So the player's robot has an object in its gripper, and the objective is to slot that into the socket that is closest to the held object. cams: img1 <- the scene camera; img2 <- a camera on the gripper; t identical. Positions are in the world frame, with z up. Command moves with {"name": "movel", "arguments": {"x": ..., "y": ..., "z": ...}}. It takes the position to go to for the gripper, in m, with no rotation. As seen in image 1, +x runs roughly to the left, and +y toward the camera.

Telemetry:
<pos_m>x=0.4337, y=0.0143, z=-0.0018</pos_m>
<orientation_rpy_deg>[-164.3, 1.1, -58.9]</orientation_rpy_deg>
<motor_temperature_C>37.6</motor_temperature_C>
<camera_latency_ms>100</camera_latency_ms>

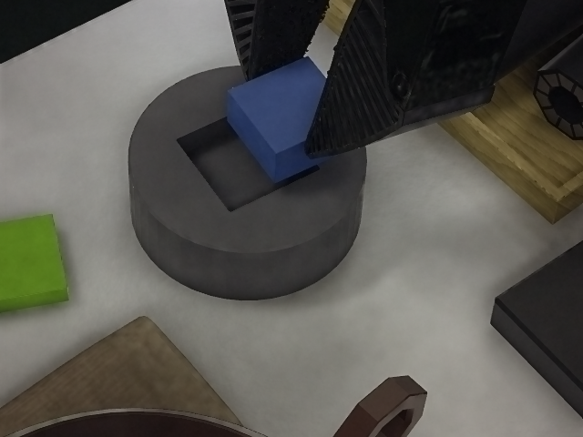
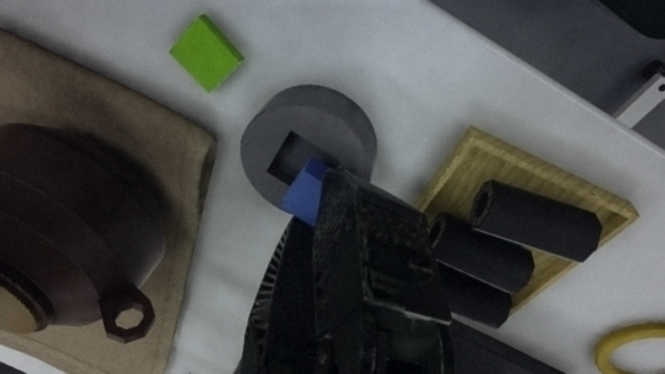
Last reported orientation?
[-164.3, 1.1, -58.9]

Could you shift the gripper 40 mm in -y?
{"name": "movel", "arguments": {"x": 0.4337, "y": -0.0257, "z": -0.0018}}

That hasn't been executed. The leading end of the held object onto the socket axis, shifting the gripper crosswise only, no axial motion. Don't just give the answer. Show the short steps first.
Now at x=0.4337, y=0.0143, z=-0.0018
Move by x=0.0109, y=0.0042, z=0.0000
x: 0.4337 + 0.0109 = 0.4446
y: 0.0143 + 0.0042 = 0.0185
z: -0.0018 + 0.0000 = -0.0018
So: {"name": "movel", "arguments": {"x": 0.4446, "y": 0.0185, "z": -0.0018}}
